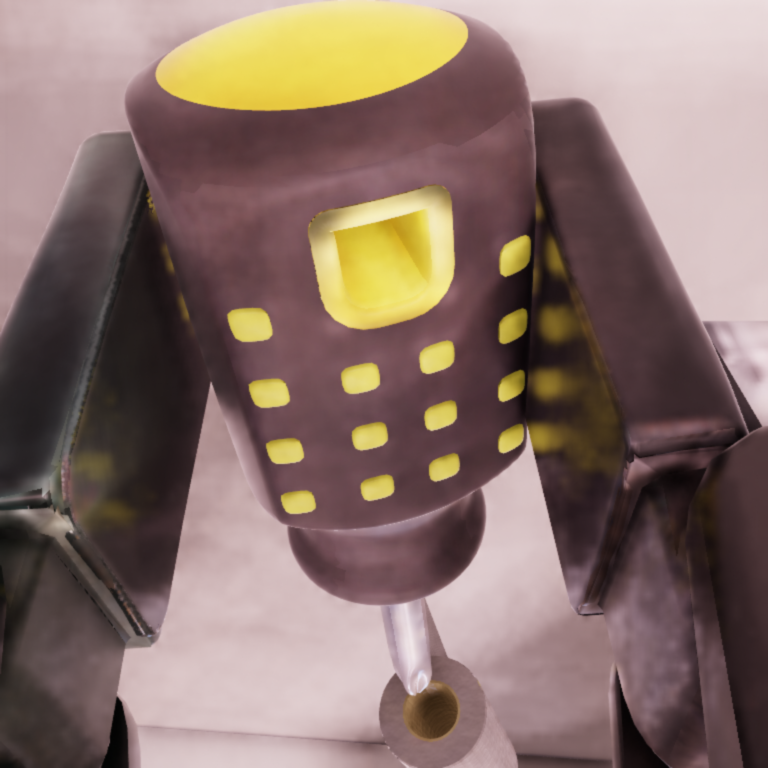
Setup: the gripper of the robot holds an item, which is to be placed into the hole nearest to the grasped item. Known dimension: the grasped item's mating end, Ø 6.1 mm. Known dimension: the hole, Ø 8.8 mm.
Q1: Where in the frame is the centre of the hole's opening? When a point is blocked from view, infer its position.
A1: (431, 710)
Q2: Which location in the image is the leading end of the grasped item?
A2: (415, 690)
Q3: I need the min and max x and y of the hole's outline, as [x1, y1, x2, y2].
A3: [405, 682, 457, 738]
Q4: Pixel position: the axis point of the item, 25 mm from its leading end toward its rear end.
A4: (402, 604)
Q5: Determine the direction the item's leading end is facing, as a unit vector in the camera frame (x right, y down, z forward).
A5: [0.10, 0.74, 0.66]
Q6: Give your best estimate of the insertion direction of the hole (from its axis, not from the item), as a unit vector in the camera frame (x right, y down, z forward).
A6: [0.26, 0.61, 0.75]
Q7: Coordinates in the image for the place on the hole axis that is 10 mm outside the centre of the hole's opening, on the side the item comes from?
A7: (417, 691)
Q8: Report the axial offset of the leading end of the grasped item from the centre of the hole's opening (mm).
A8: 6
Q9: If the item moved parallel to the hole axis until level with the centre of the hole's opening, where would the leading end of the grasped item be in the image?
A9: (424, 701)
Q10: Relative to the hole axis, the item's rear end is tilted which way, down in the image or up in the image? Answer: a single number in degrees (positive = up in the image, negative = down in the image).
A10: 9
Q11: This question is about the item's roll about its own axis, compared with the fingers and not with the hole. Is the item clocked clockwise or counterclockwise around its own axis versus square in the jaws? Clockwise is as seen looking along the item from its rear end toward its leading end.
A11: counterclockwise
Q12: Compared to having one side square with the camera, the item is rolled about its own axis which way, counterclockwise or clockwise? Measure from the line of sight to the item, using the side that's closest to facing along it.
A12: counterclockwise
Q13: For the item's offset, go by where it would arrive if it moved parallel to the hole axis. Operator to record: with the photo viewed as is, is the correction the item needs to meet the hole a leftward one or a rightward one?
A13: Rightward
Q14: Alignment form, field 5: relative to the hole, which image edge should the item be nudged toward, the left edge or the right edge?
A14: Right edge
